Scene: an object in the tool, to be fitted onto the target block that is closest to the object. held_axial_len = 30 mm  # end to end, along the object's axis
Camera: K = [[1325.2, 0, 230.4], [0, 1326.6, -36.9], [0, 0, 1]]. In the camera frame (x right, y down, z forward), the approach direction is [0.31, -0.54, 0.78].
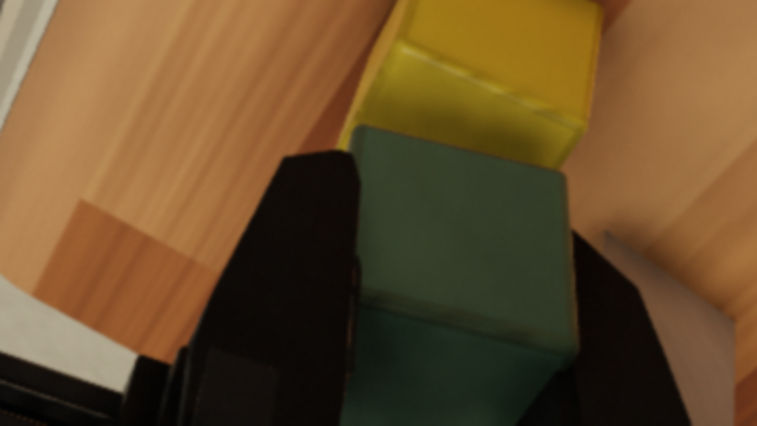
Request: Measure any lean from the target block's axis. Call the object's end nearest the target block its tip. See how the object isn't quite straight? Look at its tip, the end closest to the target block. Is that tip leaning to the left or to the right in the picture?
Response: Left
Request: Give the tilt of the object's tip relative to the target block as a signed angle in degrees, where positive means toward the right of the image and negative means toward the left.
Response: -8°
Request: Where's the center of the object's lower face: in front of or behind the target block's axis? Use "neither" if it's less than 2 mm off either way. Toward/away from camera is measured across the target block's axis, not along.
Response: neither
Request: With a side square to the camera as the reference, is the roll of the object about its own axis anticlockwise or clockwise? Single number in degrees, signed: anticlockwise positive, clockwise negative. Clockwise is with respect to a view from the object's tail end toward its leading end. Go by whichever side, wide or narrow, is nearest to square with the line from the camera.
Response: -12
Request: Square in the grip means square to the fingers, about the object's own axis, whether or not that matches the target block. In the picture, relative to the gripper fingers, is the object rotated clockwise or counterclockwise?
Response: It's rotated counterclockwise.
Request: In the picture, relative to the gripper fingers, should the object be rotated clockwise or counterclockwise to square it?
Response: It should be rotated clockwise.
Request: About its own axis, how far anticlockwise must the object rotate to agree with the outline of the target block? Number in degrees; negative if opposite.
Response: -8
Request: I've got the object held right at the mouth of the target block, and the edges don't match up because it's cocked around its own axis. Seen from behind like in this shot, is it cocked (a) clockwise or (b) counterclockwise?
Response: b
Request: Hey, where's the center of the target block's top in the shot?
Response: (451, 151)
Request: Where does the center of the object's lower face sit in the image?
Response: (434, 217)
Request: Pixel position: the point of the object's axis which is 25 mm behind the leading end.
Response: (425, 369)
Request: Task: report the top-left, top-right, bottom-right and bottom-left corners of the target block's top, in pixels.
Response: (394, 39), (591, 129), (503, 255), (325, 172)
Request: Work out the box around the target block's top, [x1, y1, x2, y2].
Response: [325, 39, 591, 255]
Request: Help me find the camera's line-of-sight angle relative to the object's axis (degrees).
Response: 45°
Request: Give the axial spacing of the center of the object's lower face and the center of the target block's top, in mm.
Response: 14 mm
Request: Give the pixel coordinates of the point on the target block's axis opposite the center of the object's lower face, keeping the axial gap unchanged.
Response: (433, 218)
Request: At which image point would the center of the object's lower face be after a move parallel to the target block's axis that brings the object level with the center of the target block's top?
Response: (452, 150)
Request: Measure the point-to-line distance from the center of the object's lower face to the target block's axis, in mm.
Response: 0 mm
